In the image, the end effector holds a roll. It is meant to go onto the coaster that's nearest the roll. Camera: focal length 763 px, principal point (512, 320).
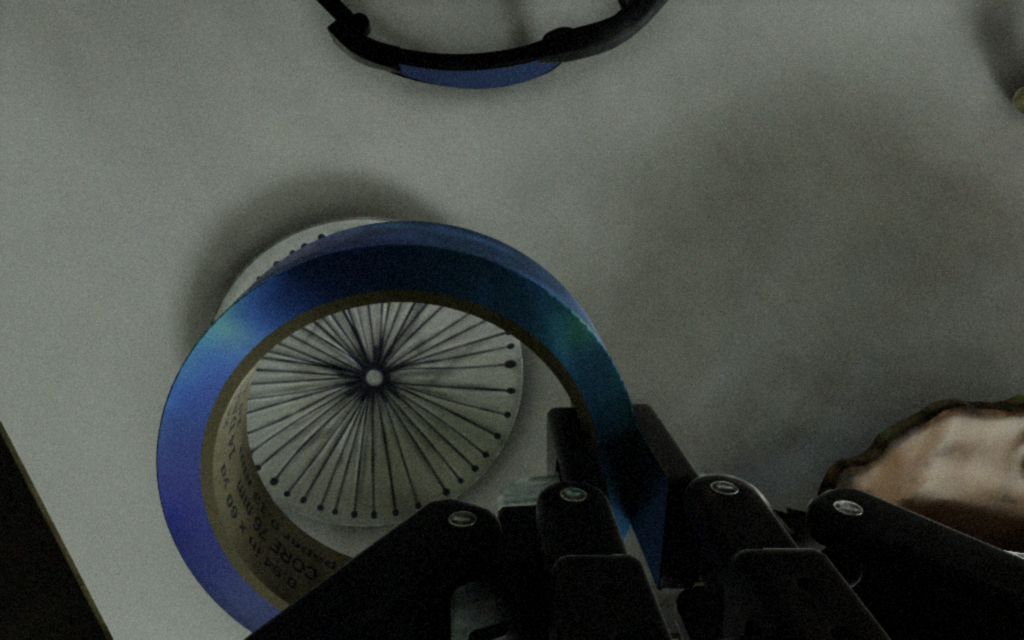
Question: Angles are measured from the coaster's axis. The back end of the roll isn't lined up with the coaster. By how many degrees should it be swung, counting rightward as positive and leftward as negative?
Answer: +2°
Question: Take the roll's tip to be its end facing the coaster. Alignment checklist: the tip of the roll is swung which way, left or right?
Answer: right
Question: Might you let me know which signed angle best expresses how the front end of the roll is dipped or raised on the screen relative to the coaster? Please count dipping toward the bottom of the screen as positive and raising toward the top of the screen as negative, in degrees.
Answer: -9°
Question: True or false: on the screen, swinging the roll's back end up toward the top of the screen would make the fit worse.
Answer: False
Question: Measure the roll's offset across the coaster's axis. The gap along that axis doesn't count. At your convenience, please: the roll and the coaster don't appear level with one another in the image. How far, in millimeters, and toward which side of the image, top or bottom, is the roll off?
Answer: Toward the top, 3.4 mm
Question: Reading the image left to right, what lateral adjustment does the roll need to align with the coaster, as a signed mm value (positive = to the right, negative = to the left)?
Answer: -15.9 mm
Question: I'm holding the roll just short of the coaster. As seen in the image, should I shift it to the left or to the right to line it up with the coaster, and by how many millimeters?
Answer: To the left, 15.9 mm
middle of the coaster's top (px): (366, 376)
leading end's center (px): (411, 428)
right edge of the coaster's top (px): (524, 373)
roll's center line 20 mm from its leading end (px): (405, 470)
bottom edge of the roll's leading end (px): (417, 604)
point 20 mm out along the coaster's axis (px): (361, 391)
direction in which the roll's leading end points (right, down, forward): [-0.06, -0.30, 0.95]
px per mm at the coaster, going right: 3.1
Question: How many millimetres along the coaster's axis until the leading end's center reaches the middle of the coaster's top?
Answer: Hard to tell when looking along the axis: probably 58 to 84 mm. A look from the side would settle it.
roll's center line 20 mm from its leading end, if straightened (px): (409, 455)
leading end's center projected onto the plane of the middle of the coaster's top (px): (416, 365)
